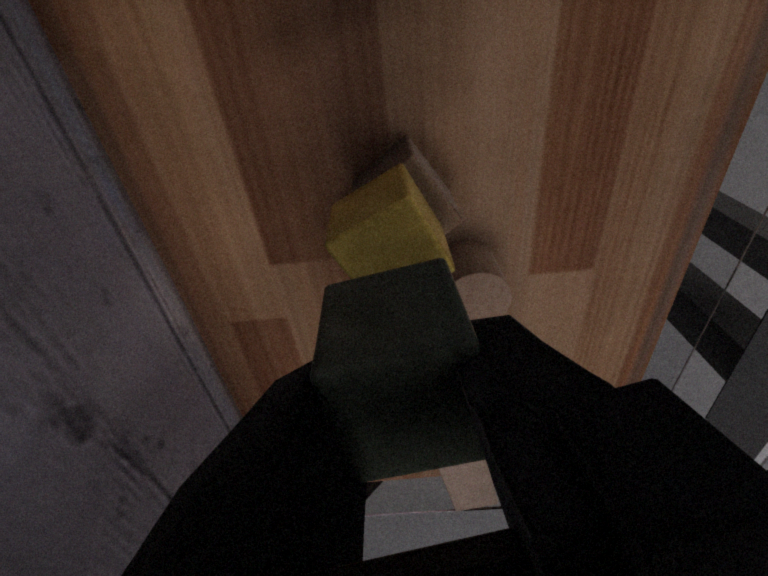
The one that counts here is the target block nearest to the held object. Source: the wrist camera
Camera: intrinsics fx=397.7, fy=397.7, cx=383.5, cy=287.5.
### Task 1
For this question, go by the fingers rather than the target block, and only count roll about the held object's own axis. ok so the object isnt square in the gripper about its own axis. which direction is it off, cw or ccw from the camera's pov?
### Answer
cw

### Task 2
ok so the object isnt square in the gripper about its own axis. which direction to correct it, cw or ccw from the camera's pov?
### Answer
ccw

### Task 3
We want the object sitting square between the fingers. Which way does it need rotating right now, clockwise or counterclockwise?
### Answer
It needs rotating counterclockwise, by 6°.

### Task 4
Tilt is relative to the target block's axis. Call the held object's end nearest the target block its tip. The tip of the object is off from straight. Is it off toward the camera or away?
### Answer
away

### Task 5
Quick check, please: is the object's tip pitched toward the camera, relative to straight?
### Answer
No

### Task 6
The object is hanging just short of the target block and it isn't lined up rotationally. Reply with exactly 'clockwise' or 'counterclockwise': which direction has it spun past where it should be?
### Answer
clockwise
